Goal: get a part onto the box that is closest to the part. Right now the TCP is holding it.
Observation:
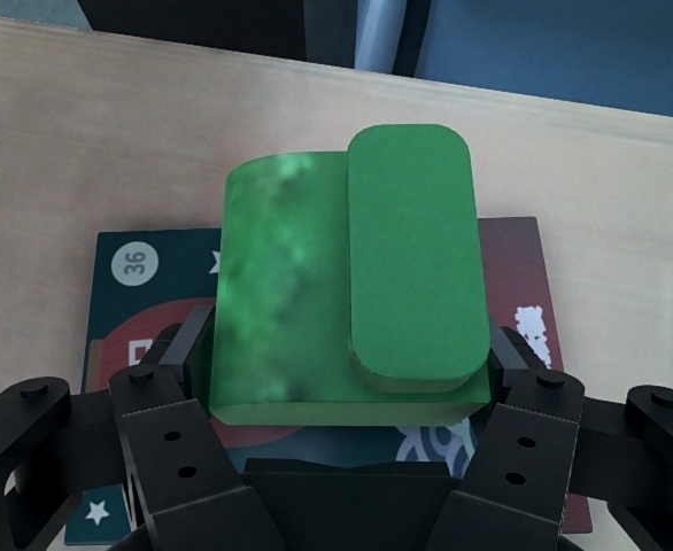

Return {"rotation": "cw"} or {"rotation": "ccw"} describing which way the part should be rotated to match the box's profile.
{"rotation": "ccw"}
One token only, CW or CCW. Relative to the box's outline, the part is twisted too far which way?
CW
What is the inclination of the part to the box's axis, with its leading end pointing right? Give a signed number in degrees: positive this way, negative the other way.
0
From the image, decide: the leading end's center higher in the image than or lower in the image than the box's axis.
higher
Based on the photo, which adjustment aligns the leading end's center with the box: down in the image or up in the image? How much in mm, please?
down, 12.6 mm
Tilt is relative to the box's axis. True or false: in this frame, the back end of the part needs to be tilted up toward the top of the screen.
False
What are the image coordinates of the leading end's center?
(337, 316)
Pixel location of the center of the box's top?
(318, 366)
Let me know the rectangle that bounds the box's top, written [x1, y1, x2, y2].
[61, 212, 595, 547]
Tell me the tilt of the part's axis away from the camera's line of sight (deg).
18°
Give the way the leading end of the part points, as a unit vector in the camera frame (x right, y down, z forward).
[0.04, 0.37, 0.93]
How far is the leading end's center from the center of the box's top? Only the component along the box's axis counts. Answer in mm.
Hard to tell when looking along the axis: probably 0 to 19 mm. A look from the side would settle it.
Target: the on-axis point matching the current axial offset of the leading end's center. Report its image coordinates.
(317, 359)
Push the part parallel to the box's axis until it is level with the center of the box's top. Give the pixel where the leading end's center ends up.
(337, 326)
